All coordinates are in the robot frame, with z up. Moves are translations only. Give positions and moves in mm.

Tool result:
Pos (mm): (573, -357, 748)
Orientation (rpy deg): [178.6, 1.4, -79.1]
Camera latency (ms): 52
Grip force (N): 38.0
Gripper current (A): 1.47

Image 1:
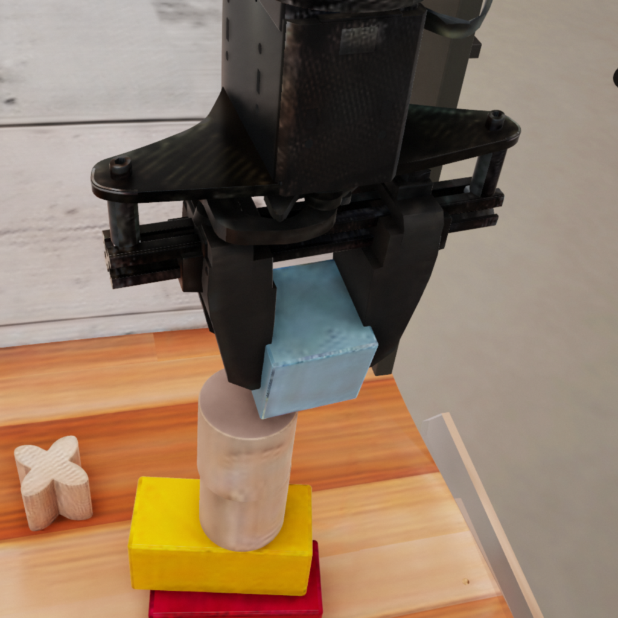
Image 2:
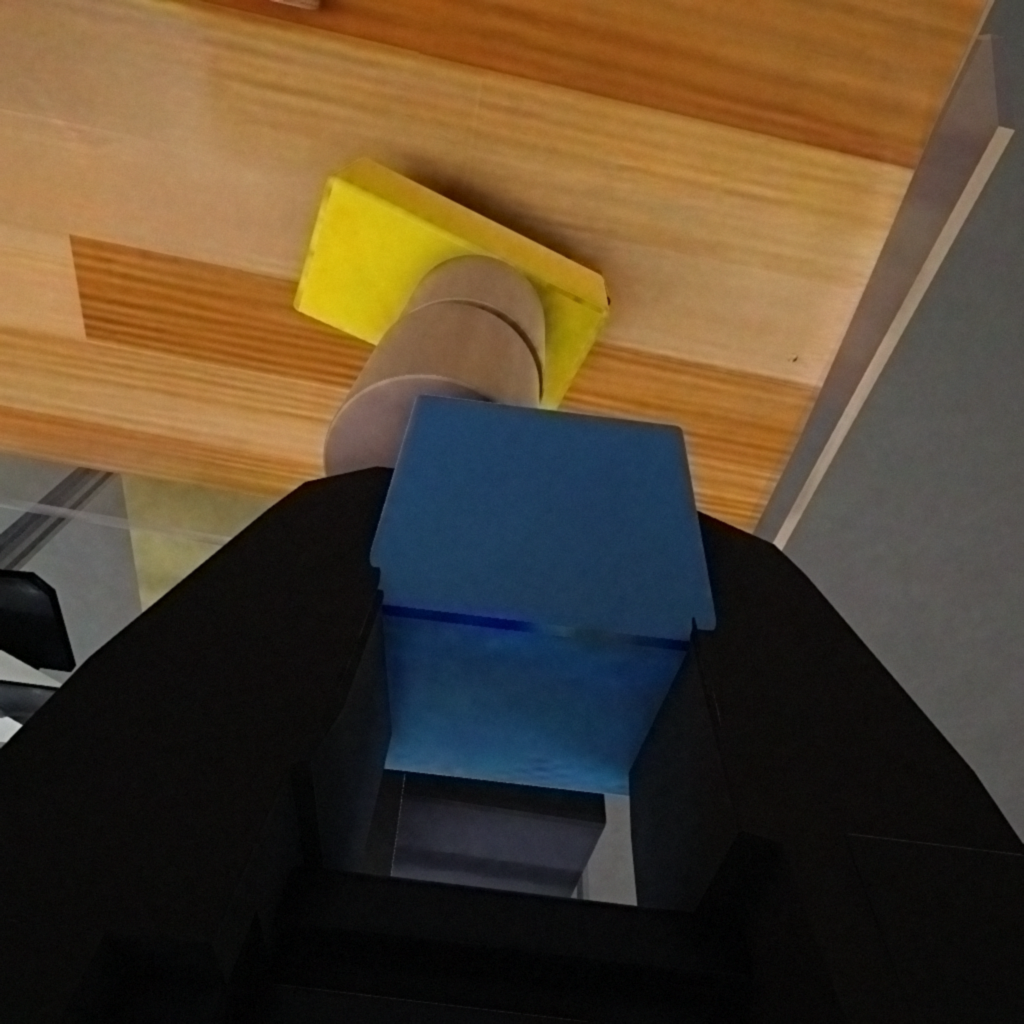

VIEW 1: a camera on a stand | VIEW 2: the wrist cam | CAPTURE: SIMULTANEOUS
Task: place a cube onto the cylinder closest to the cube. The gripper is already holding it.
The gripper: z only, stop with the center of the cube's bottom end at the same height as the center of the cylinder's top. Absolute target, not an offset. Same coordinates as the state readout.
(573, -357, 740)
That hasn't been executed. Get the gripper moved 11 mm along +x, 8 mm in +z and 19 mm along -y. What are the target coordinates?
(584, -376, 756)
